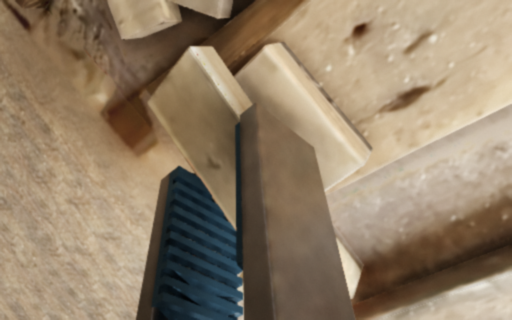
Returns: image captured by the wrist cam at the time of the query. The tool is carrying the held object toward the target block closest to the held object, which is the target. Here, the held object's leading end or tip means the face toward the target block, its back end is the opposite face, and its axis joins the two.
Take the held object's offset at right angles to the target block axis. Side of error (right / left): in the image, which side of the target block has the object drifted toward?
Left

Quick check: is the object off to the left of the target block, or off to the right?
It's off to the left.

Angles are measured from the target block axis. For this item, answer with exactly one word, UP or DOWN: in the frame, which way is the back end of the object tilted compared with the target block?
UP

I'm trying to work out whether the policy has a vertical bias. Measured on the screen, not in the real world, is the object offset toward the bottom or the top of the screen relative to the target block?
Bottom

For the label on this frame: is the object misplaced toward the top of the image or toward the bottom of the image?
Bottom

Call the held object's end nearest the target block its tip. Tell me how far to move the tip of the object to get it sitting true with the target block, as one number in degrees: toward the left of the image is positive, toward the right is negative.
2°

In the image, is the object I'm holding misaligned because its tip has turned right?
Yes

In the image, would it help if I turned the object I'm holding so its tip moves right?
No

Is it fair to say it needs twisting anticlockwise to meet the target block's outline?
Yes

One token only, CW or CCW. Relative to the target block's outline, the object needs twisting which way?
CCW

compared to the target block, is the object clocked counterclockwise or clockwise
clockwise
